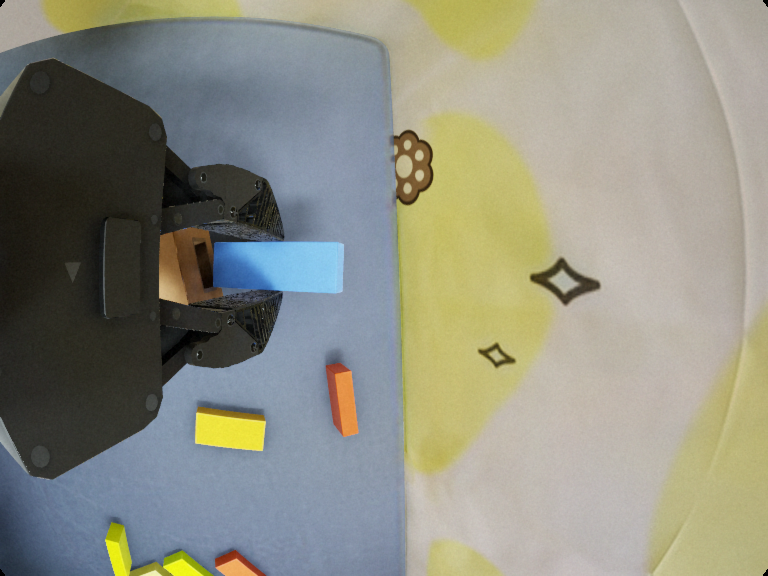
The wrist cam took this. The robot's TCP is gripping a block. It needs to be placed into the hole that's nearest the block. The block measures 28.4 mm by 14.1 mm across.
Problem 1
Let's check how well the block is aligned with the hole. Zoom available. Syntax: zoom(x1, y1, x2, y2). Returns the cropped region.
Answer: zoom(160, 140, 370, 350)
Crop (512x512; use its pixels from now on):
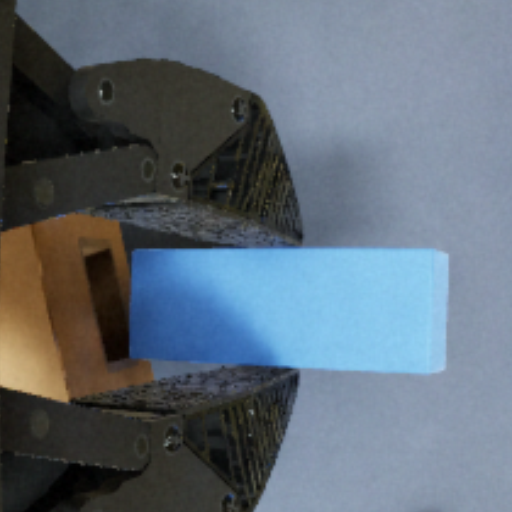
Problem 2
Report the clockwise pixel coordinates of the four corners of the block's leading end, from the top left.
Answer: (131, 249), (161, 253), (158, 356), (128, 358)
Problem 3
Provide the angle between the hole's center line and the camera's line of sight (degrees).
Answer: 62 deg
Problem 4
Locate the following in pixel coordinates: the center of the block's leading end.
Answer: (144, 304)
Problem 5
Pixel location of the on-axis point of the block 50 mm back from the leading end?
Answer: (308, 308)
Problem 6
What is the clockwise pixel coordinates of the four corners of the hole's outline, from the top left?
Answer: (81, 247), (110, 248), (134, 356), (107, 363)
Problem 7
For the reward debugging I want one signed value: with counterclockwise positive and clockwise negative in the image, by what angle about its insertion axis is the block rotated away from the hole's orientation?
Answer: -5°
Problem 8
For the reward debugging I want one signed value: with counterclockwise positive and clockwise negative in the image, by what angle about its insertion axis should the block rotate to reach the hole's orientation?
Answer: 5°
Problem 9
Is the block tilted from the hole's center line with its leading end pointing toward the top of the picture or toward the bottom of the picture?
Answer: up
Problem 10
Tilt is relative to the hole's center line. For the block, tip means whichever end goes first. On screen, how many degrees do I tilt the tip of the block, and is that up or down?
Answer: 13°, down
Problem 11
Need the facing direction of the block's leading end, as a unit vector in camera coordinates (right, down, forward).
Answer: [-0.99, -0.04, 0.13]
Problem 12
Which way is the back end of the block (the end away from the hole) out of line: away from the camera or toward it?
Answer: Toward it
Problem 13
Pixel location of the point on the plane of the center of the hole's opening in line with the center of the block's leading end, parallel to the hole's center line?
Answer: (125, 310)
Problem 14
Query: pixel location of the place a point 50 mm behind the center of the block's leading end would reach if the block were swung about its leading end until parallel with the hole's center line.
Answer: (315, 257)
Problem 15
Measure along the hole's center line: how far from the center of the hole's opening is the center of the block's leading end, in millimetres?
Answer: 6 mm
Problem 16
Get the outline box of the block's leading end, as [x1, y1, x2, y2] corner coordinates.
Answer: [128, 249, 161, 358]
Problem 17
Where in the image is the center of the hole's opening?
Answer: (108, 303)
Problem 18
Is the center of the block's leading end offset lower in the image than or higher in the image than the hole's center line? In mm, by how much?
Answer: lower, 3 mm
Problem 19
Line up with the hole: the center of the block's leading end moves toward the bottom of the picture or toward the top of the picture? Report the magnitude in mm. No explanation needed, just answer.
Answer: up, 3 mm
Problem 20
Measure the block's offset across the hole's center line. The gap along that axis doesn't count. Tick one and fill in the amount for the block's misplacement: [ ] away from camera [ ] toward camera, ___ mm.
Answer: Away from camera, 9 mm
